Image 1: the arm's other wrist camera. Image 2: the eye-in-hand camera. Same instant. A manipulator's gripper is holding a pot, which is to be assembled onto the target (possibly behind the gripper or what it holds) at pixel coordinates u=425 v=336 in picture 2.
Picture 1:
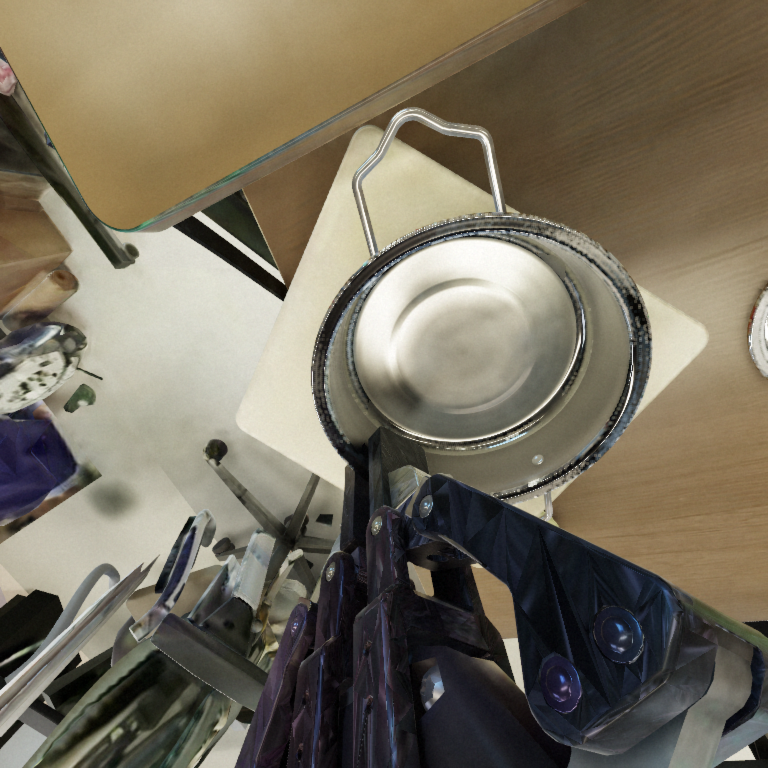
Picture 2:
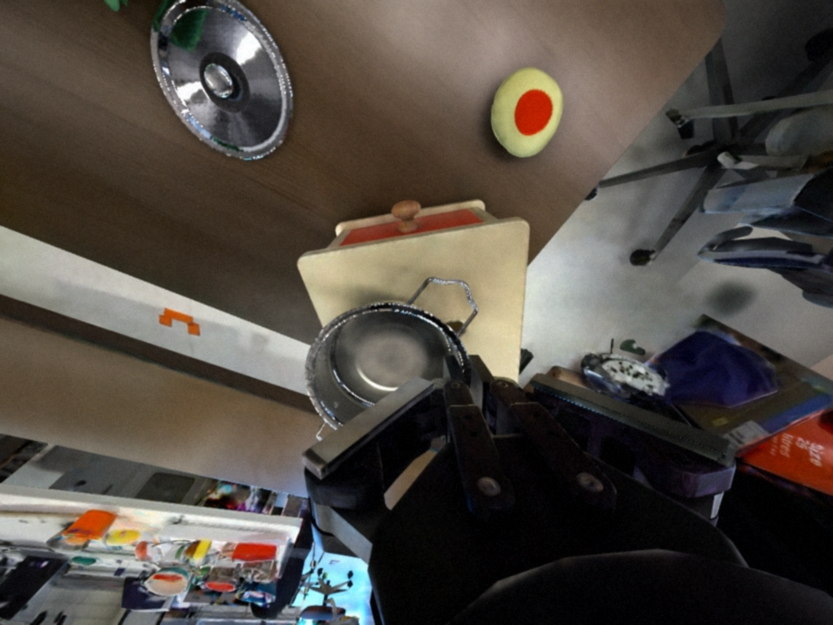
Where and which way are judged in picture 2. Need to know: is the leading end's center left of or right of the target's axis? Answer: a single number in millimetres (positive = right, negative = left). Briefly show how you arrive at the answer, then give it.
Leading end at x=392, y=357, target at x=425, y=336
Gap along the axis ≈ 18.4 mm
Pushed straight on, it lands at x=393, y=341
Its miss has a component of 32.4 px left
Scale that way ≈ 1.3 px/mm
Offset = 32.4 / 1.3 = 24.9 mm
=> -24.9

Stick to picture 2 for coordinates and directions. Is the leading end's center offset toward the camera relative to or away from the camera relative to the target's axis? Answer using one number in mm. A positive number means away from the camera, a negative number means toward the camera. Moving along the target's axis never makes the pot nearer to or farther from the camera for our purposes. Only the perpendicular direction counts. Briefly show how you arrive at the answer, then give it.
Picture 2: leading end at x=392, y=357, target at x=425, y=336
Picture 1: leading end at x=462, y=351, target at x=432, y=387
Let g be the gap along the axis, d the offset away from picture 2's camera, and s the offset to the right in picture 2
s ≈ -24.9 mm
In picture 2 it looks 12.6 mm out along the axis: 0.6 g + 0.8 d + 0.09 s = 12.6
In picture 1 it looks -15.4 mm out along the axis: 0.38 g - 0.42 d + 0.82 s = -15.4
Solving: g = 18.4 mm, d = 4.7 mm
=> +4.7

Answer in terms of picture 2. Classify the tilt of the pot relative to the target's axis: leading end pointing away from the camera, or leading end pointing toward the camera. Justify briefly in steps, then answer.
Leading end at x=392, y=357
20 mm back along its center line: x=390, y=373
If it were straight, that would be at x=390, y=378
The difference has a component of 4.9 px toward the camera
At about 1.14 px/mm, that's 4.9 / 1.14 = 4.3 mm
Its rear end leans asin(4.3 / 20) = 12° that way, so its leading end points away from the camera
=> Away

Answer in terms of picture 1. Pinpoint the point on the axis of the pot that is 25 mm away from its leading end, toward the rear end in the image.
x=473, y=385

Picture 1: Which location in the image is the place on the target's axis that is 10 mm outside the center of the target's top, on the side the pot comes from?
x=429, y=396

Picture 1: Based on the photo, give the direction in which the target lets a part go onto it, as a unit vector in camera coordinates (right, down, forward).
[0.21, -0.36, 0.91]

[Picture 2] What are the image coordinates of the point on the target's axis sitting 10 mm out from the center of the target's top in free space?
x=426, y=344

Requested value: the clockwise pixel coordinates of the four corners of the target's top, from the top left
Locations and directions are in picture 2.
x=291, y=259, x=532, y=219, x=518, y=390, x=357, y=411

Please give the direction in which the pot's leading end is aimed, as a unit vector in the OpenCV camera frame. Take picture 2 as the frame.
[-0.03, -0.32, 0.95]

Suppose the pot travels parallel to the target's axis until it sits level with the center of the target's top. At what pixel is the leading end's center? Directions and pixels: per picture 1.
x=463, y=338

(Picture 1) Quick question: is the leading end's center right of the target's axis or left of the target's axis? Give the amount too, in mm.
Right, 8.8 mm

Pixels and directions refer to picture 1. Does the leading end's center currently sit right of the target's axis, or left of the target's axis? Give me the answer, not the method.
Right
